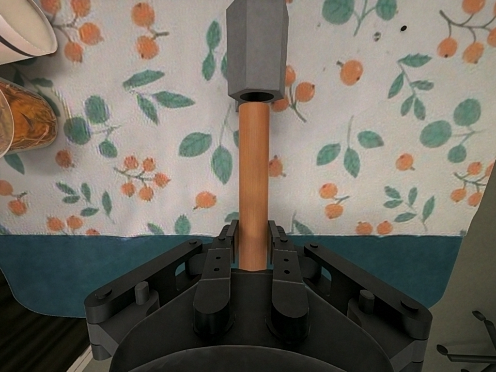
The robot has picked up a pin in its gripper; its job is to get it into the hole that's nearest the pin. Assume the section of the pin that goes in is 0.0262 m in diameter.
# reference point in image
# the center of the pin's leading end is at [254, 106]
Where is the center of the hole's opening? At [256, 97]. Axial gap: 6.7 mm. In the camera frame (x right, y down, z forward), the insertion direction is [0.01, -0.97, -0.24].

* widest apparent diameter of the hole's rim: 35 px
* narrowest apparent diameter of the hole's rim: 10 px
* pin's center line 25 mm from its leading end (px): [254, 138]
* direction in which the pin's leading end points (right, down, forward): [0.01, -0.99, -0.16]
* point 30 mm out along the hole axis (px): [256, 136]
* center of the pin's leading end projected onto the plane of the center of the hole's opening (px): [254, 97]
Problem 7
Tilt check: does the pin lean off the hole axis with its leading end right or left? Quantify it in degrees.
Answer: 0°
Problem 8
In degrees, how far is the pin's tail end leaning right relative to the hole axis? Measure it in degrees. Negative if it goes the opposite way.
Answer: 0
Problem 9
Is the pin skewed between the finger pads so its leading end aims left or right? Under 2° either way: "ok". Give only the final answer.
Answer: ok
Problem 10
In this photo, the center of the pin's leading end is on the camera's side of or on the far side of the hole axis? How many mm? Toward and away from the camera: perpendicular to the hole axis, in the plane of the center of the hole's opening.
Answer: Can't tell exactly from this view: probably between 6 mm to the camera's side and 7 mm to the far side. A closer look or another angle would help.
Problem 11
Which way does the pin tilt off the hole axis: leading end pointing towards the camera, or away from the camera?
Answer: away
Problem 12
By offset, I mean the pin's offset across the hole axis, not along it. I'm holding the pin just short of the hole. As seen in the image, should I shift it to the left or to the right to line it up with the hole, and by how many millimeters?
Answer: To the right, 2 mm
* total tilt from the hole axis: 5°
